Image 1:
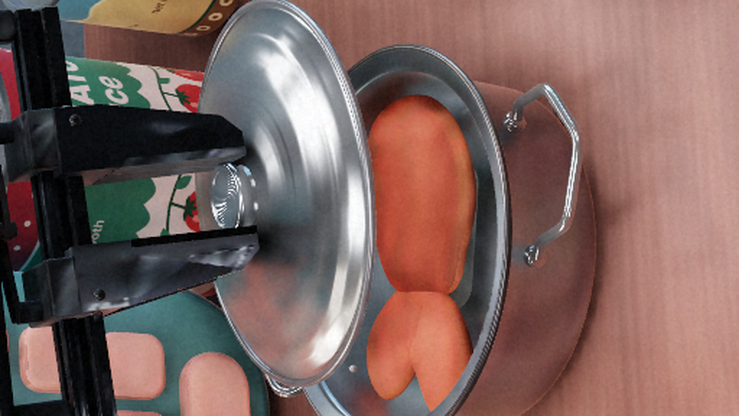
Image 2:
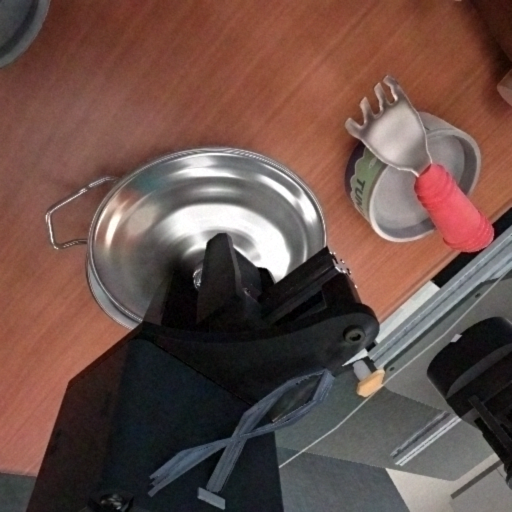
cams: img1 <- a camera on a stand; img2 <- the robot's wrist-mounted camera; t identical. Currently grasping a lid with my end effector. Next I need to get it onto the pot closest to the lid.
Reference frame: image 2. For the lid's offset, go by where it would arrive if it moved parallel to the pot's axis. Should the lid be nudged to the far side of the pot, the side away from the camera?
Yes

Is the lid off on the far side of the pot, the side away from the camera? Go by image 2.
No

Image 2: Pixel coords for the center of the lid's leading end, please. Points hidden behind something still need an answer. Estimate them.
x=211, y=251

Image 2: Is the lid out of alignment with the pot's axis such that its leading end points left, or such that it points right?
right

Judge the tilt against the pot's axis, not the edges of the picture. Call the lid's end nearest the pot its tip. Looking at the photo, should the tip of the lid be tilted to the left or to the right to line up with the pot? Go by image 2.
To the left.

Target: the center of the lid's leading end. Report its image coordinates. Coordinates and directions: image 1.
x=288, y=191

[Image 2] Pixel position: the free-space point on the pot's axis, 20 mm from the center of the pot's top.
x=211, y=291

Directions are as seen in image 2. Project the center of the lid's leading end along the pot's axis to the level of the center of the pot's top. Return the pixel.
x=200, y=226

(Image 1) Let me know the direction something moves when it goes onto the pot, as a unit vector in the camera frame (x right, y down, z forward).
[0.83, 0.08, 0.55]

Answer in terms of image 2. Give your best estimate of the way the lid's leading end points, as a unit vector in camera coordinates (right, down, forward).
[-0.14, -0.63, 0.76]

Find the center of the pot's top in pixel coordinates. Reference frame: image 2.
x=200, y=262

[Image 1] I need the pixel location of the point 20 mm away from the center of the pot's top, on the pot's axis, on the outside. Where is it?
x=315, y=242

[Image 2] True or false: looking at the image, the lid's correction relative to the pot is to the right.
False

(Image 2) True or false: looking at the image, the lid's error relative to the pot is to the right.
True

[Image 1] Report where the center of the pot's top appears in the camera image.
x=386, y=248

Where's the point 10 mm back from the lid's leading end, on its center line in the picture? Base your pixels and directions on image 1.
x=251, y=195

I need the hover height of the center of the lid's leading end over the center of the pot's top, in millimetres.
18.6 mm

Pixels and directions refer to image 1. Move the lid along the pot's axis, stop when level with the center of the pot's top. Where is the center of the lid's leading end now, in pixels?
x=353, y=198
